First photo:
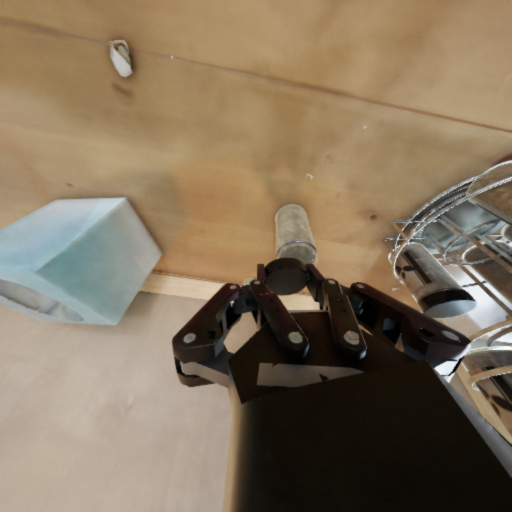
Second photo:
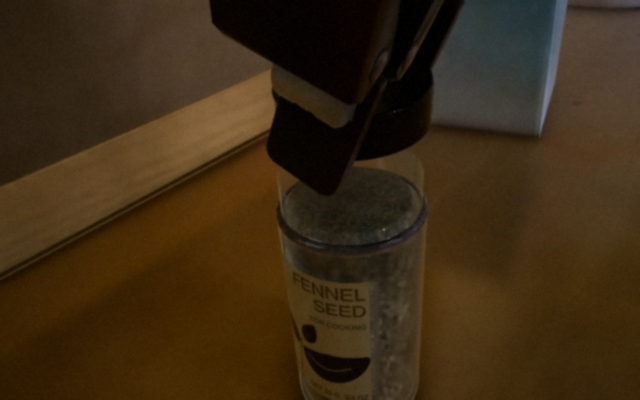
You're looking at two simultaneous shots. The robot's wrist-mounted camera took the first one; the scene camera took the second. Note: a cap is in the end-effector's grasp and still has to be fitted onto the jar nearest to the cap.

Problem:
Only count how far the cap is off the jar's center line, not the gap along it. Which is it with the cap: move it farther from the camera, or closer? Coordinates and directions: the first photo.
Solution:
Move it closer to the camera, 2 mm.
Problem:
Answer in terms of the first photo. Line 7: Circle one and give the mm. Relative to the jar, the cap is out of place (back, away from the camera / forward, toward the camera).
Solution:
Back, away from the camera, 2 mm
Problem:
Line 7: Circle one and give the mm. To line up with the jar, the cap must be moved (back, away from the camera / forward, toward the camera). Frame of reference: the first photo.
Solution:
Forward, toward the camera, 2 mm
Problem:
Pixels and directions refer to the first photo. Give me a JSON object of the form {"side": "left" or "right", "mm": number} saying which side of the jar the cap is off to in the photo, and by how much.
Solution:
{"side": "left", "mm": 14}
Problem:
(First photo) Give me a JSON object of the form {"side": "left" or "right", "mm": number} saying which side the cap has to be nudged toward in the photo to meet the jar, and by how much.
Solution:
{"side": "right", "mm": 14}
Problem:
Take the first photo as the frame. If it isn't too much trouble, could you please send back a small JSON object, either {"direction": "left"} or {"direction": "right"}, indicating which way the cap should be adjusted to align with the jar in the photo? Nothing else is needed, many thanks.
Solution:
{"direction": "right"}
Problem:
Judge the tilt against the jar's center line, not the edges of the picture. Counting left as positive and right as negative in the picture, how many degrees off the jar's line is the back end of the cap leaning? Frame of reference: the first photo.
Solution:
-6°
